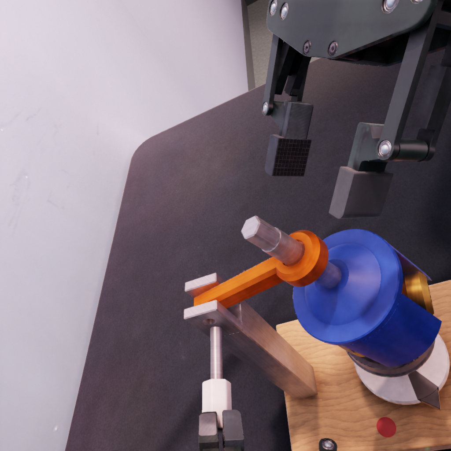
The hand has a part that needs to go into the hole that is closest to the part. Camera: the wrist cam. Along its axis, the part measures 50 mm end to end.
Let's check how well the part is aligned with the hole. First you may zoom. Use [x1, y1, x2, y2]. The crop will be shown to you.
[160, 280, 260, 380]
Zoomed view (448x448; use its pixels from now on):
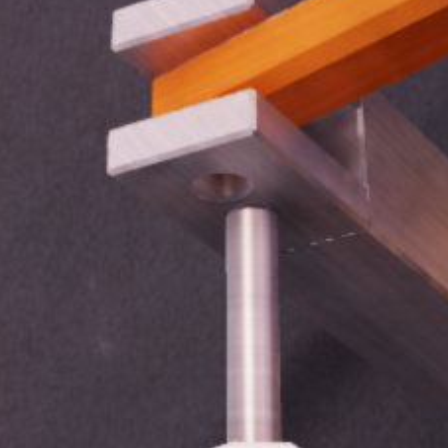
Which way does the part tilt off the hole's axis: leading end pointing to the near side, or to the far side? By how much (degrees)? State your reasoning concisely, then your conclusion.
Leading end at (251, 210)
20 mm back along its center line: (253, 381)
If it were straight, that would be at (253, 376)
The difference has a component of 5.1 px to the far side
At about 3.27 px/mm, that's 5.1 / 3.27 = 1.6 mm
Its back end leans asin(1.6 / 20) = 5° that way, so its leading end points to the near side
Answer: near side, 5 degrees
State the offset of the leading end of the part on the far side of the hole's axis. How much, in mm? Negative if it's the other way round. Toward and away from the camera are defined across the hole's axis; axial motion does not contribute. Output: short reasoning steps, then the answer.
Leading end at (251, 210), hole at (221, 186)
Gap along the axis ≈ 1.1 mm
Pushed straight in, it lands at (251, 201)
Its miss has a component of 15.4 px to the far side
Scale that way ≈ 3.77 px/mm
Offset = 15.4 / 3.77 = 4.1 mm
Answer: 4.1
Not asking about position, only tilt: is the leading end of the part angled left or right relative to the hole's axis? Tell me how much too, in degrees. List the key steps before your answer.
Leading end at (251, 210)
20 mm back along its center line: (253, 381)
If it were straight, that would be at (253, 376)
The difference has a component of 0.2 px left
At about 8.88 px/mm, that's 0.2 / 8.88 = 0.0 mm
Its back end leans asin(0.0 / 20) = 0° that way
Answer: 0 degrees
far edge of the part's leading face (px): (251, 219)
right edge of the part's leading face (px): (276, 209)
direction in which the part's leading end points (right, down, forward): [-0.03, -0.82, 0.58]
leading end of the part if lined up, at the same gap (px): (221, 195)
